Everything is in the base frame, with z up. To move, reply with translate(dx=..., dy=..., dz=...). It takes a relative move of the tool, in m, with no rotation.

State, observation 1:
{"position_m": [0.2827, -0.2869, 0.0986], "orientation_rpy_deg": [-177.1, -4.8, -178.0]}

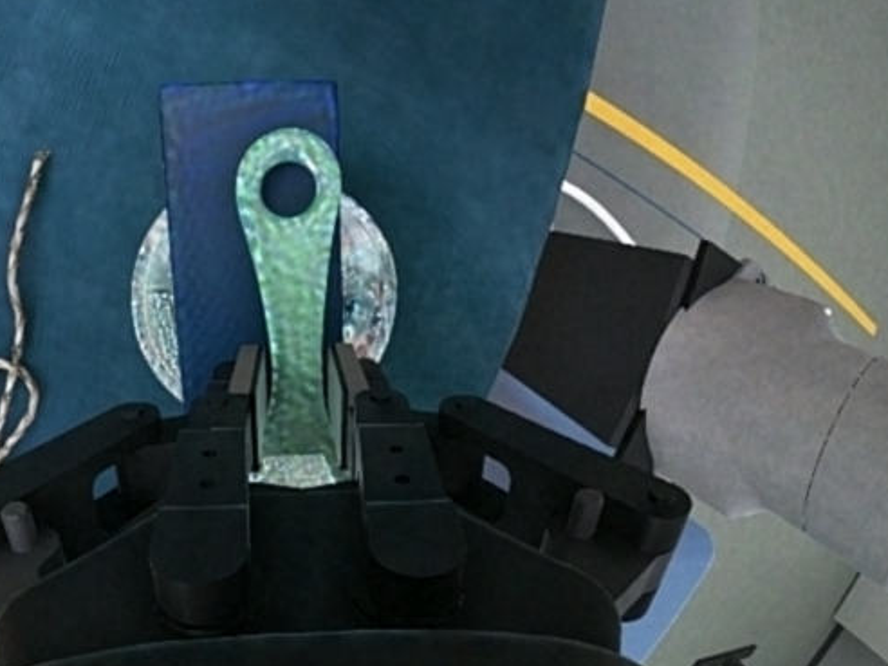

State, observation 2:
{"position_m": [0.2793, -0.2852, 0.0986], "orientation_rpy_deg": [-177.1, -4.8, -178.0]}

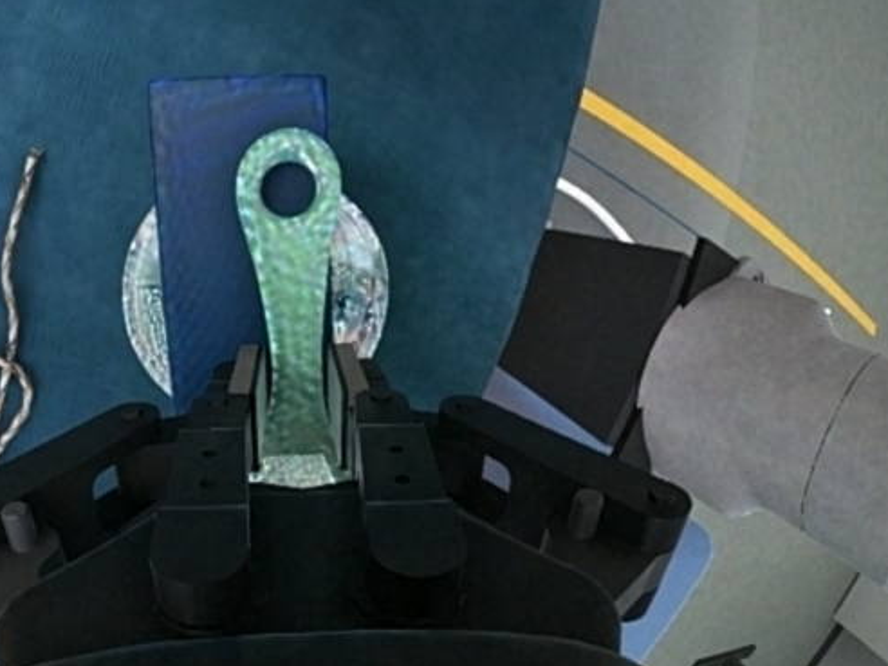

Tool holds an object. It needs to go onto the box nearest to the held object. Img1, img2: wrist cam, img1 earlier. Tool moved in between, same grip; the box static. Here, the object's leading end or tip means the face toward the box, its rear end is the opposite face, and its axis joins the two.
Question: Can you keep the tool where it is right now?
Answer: translate(dx=0.0000, dy=0.0000, dz=0.0000)
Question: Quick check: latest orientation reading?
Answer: [-177.1, -4.8, -178.0]
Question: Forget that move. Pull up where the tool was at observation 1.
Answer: [0.2827, -0.2869, 0.0986]
